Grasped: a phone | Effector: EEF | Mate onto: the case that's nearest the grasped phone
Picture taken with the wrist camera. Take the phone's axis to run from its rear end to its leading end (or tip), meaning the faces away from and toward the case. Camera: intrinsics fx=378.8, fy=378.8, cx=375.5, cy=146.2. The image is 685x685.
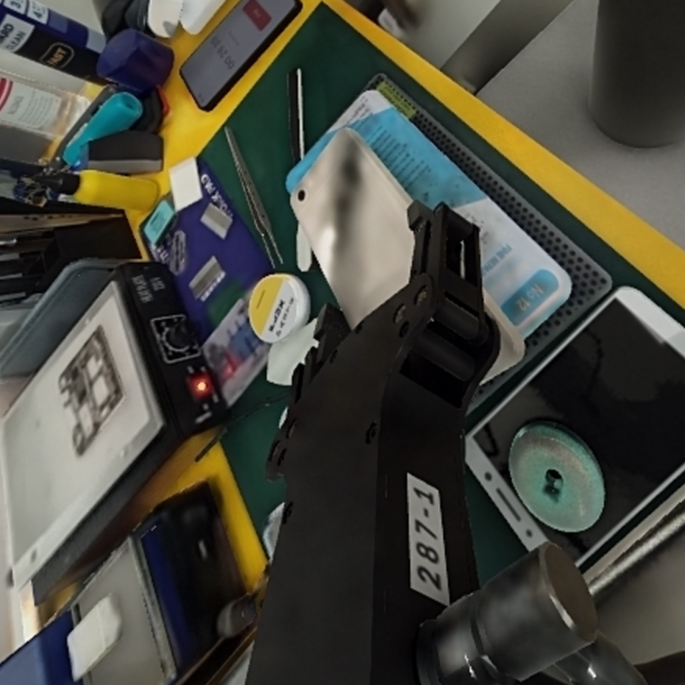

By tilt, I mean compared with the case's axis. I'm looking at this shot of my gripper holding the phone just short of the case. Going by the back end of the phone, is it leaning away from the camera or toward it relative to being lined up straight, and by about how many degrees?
Away from the camera, 13.8°
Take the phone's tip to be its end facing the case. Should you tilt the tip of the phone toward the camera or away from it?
away
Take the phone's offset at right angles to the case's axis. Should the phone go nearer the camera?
No
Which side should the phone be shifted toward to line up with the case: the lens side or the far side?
the far side
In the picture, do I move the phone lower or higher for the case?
Move it higher in the picture.
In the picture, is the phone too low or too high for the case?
It's too low in the picture.
